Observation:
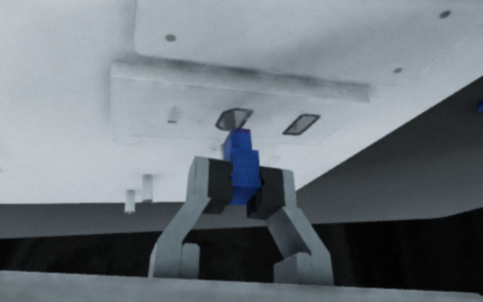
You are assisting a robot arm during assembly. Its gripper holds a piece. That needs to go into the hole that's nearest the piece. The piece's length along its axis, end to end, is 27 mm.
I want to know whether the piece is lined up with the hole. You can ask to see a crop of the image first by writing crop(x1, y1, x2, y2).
crop(140, 40, 320, 220)
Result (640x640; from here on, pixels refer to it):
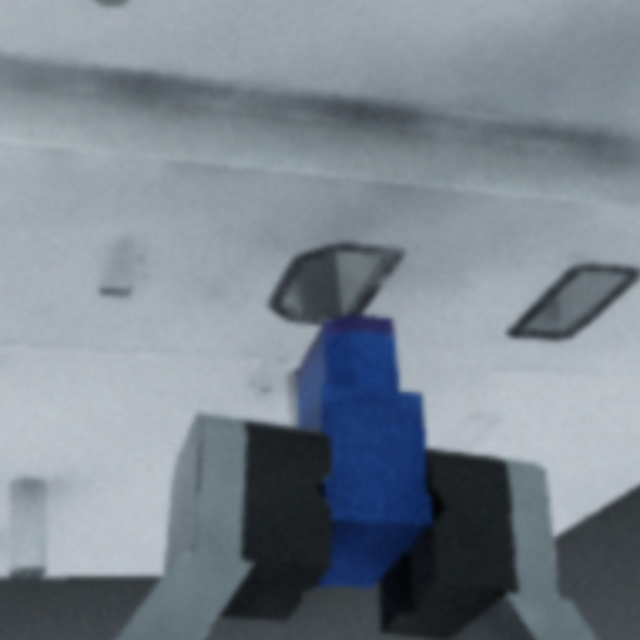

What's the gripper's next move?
Swing the piece's tail end 6° away from the viewer, pivoting on its leading end. Move the piece 7 mm away from the viewer. Then guide it straight in.

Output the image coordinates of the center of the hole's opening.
x=330, y=285

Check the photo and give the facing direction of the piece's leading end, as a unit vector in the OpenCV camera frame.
[-0.08, -0.88, 0.46]

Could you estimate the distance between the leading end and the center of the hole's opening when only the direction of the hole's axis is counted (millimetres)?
13

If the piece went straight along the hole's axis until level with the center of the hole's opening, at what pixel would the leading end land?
x=330, y=260
